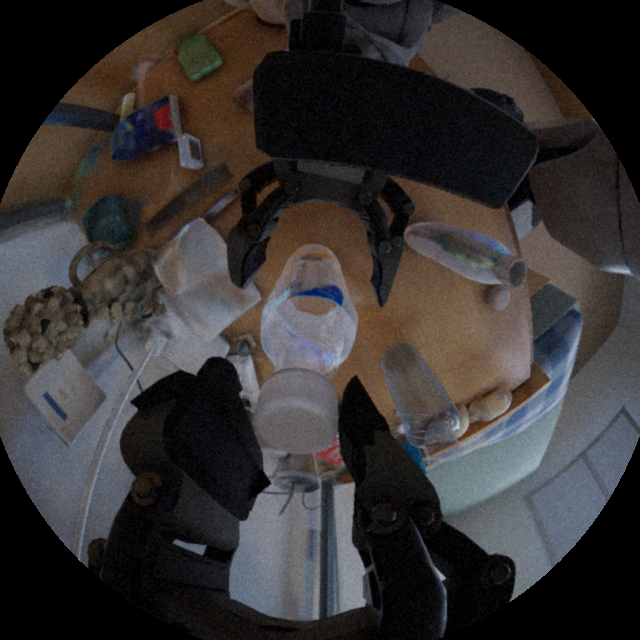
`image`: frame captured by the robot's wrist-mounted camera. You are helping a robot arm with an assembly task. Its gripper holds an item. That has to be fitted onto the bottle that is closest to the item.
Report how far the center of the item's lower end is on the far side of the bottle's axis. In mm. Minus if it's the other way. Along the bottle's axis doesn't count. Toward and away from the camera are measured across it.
-6
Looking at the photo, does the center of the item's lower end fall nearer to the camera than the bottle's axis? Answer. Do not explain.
yes
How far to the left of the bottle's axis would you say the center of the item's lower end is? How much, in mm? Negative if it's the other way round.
0
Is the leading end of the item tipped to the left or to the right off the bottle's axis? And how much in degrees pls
right, 1°
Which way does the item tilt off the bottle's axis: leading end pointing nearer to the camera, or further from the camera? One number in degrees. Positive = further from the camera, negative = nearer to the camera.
4
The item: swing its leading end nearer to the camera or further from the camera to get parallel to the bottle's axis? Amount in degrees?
nearer, 4°
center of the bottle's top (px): (299, 383)
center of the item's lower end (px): (298, 398)
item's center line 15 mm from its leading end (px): (295, 427)
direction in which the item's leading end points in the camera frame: [0.00, -0.38, 0.92]
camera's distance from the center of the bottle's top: 10.7 cm
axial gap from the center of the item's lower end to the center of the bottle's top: 16 mm
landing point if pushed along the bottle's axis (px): (300, 372)
